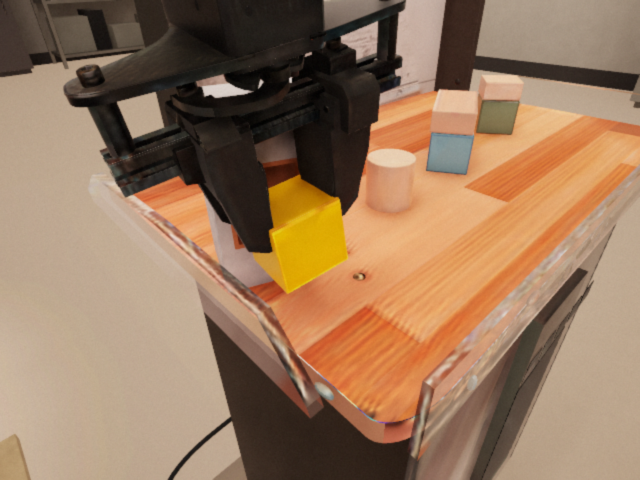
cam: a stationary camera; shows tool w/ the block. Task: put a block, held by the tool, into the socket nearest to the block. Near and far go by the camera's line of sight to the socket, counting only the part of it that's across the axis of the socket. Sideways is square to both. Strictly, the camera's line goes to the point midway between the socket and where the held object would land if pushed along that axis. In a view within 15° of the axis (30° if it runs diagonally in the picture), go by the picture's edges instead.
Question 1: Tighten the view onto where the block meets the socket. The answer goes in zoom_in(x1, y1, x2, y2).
zoom_in(180, 120, 370, 310)
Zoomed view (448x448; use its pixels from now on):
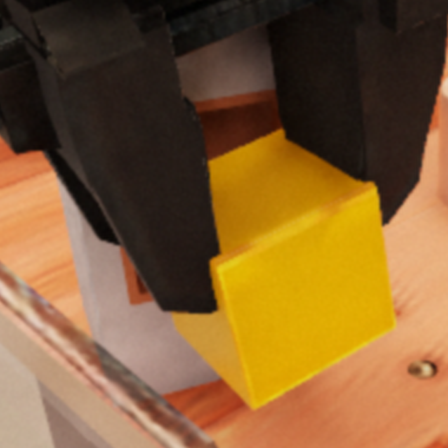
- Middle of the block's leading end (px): (227, 229)
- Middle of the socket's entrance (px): (217, 197)
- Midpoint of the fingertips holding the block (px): (259, 230)
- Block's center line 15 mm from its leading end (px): (272, 264)
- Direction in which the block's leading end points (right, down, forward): [-0.57, -0.43, 0.70]
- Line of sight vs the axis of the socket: 31 deg
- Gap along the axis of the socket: 5 mm
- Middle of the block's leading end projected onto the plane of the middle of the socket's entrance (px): (219, 217)
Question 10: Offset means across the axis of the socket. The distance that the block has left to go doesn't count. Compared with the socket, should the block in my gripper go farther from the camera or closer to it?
It should go closer to the camera.
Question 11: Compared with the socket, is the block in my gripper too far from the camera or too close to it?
It's too far from the camera.
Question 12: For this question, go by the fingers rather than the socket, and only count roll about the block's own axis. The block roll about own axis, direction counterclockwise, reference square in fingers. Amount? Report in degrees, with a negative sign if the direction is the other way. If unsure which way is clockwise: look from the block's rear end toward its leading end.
0
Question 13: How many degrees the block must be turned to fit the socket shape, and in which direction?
8° clockwise
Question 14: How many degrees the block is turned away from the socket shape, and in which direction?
8° counterclockwise
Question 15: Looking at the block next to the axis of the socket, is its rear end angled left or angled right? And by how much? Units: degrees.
13 deg right
